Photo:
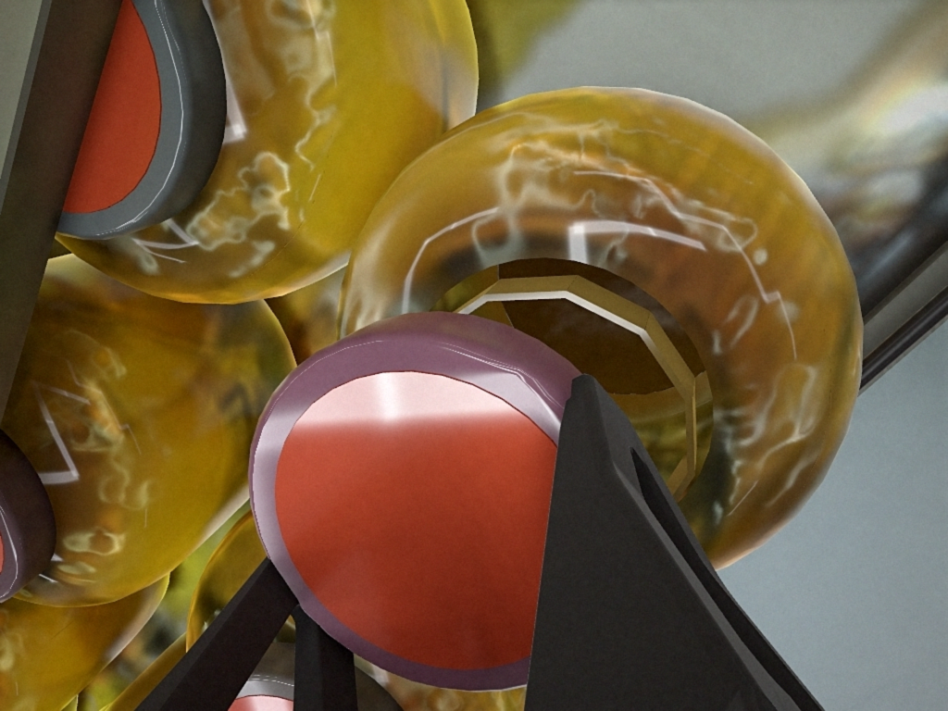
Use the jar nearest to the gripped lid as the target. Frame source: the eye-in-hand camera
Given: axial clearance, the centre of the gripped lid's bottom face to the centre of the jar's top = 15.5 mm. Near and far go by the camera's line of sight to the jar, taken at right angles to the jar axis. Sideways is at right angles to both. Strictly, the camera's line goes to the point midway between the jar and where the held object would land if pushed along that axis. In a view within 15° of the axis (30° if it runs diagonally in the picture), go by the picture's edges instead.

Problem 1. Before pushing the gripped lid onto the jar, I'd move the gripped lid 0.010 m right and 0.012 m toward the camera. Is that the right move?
No. Swing the gripped lid's back end 3 deg away from the camera, pivoting on its leading end. Then make that move, and guide it straight on.
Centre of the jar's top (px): [539, 434]
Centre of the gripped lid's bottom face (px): [451, 489]
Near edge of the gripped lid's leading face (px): [536, 336]
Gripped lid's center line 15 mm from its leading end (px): [425, 529]
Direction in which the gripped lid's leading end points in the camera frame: [0.28, -0.31, 0.91]
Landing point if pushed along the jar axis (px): [475, 452]
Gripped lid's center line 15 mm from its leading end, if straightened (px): [423, 533]
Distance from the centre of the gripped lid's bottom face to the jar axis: 0.015 m
